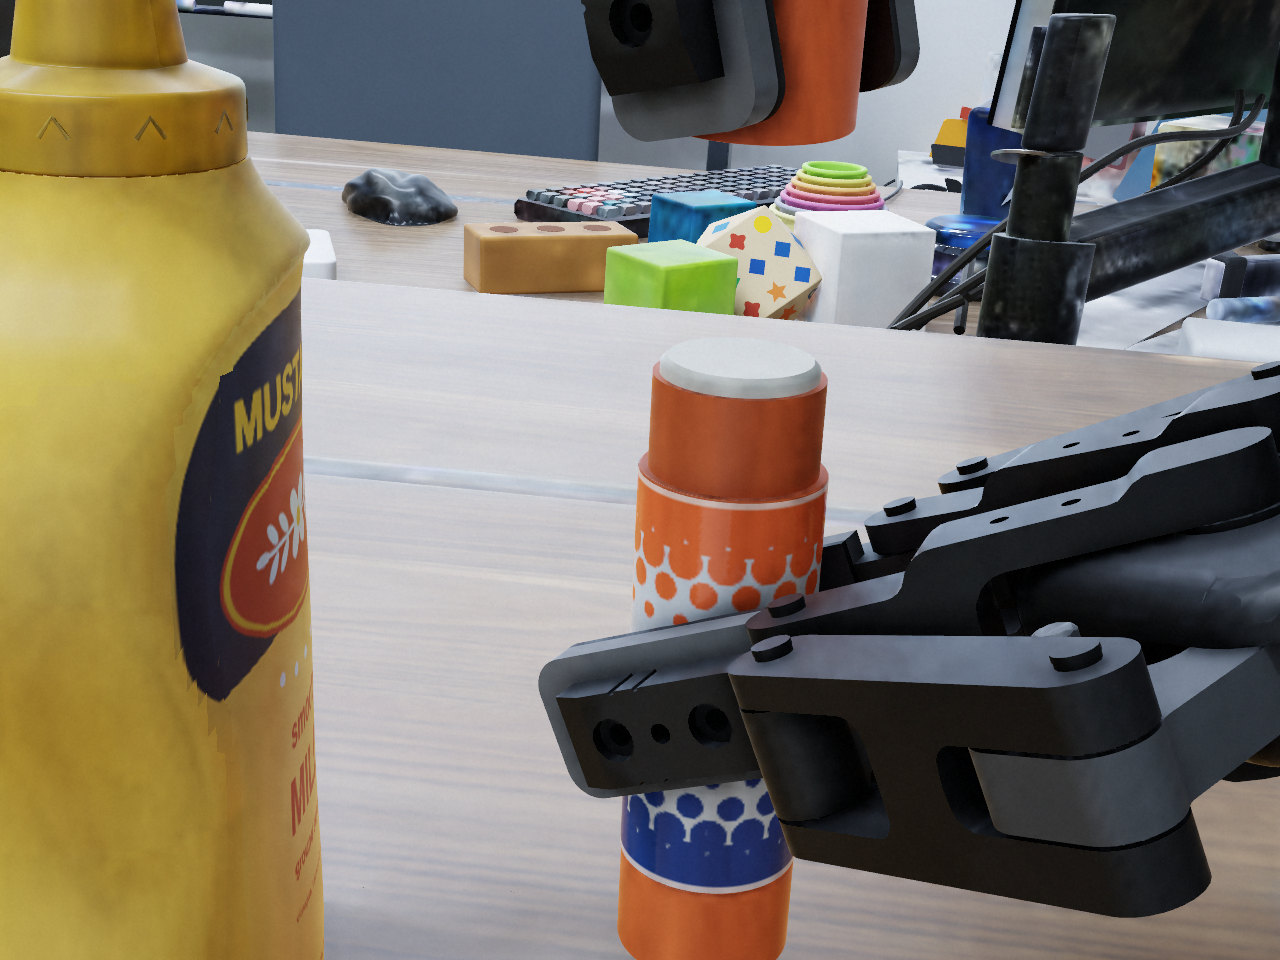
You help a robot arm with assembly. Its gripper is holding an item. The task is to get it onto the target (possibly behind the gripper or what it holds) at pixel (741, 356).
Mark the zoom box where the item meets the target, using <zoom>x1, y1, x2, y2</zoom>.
<zoom>520, 100, 920, 500</zoom>
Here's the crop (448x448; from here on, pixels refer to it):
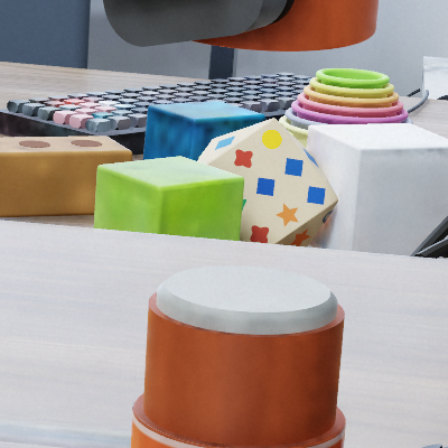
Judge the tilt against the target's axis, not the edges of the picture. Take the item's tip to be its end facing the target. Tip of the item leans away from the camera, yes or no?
Yes
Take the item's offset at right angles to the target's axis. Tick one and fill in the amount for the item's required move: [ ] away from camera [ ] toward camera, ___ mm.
Away from camera, 1 mm
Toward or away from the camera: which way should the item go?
Away from the camera
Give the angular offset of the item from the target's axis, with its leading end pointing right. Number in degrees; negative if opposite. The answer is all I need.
0
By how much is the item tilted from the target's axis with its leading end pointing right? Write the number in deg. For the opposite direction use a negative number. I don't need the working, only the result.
0
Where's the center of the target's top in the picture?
(248, 287)
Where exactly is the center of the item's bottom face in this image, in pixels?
(260, 22)
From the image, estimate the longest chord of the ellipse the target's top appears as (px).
181 px
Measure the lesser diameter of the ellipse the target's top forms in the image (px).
49 px
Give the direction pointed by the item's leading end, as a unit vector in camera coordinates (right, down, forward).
[-0.05, 0.90, 0.43]
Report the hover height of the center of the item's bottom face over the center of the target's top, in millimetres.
33 mm
